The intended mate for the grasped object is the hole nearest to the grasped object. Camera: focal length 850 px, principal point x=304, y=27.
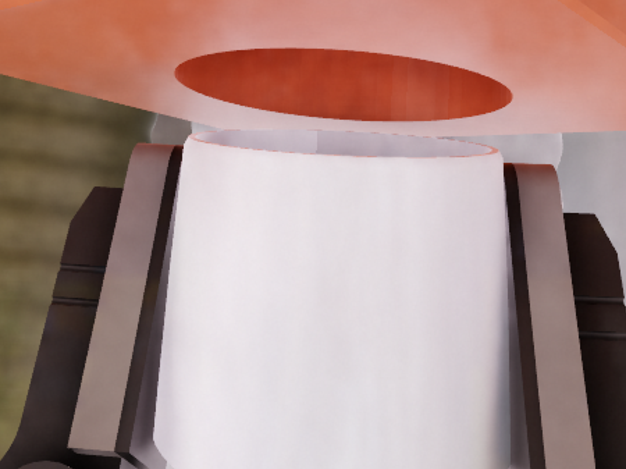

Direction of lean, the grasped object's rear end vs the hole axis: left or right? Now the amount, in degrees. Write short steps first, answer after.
Leading end at x=342, y=140
30 mm back along its center line: x=332, y=382
If it were straight, that would be at x=324, y=396
The difference has a component of 7.9 px right
At about 8.28 px/mm, that's 7.9 / 8.28 = 1.0 mm
Its rear end leans asin(1.0 / 30) = 2° that way, so its leading end points left
Answer: 2° right
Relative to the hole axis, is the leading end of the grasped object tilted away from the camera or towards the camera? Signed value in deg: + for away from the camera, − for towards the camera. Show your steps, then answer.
If it were straight, the grasped object would be seen about 82° from end-on
It's seen about 95° from end-on
Its rear end leans 95 - 82 = 13° away from the camera, so its leading end points towards the camera
Answer: -13
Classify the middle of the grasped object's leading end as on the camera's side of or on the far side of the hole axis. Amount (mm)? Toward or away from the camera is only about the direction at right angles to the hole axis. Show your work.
Leading end at x=342, y=140, hole at x=341, y=91
Gap along the axis ≈ 7.1 mm
Pushed straight in, it lands at x=345, y=85
Its miss has a component of 5.8 px towards the camera
Scale that way ≈ 1.57 px/mm
Offset = 5.8 / 1.57 = 3.7 mm
Answer: 3.7 mm to the camera's side
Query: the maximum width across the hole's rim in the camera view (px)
339
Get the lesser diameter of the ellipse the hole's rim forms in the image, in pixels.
70
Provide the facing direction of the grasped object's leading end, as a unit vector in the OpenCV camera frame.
[0.04, -1.00, 0.05]
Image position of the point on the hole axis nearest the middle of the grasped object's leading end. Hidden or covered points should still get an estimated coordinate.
x=337, y=144
